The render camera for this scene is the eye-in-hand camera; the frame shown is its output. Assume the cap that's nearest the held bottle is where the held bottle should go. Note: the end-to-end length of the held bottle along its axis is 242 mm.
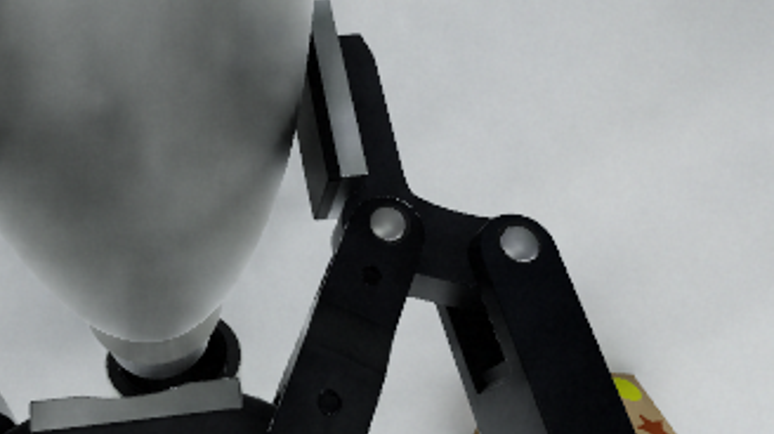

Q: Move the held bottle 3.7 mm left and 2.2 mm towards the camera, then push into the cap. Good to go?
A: No. That move goes the wrong way. Tilt the held bottle's back end 20 degrees away from the camera, pivoting on its leading end. Move the held bottle 3.7 mm right and 2.2 mm towards the camera. Then guide it straight in.
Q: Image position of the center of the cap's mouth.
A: [173, 351]
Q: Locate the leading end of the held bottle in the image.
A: [157, 327]
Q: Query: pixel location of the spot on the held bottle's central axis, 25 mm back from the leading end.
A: [152, 288]
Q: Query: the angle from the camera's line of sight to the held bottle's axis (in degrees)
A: 25
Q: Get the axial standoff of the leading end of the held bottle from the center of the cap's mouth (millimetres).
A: 8.9
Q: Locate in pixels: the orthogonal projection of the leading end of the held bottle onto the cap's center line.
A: [170, 330]
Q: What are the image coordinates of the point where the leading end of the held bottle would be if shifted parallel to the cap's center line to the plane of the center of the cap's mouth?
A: [160, 347]
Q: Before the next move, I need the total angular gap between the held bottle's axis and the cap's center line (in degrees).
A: 20
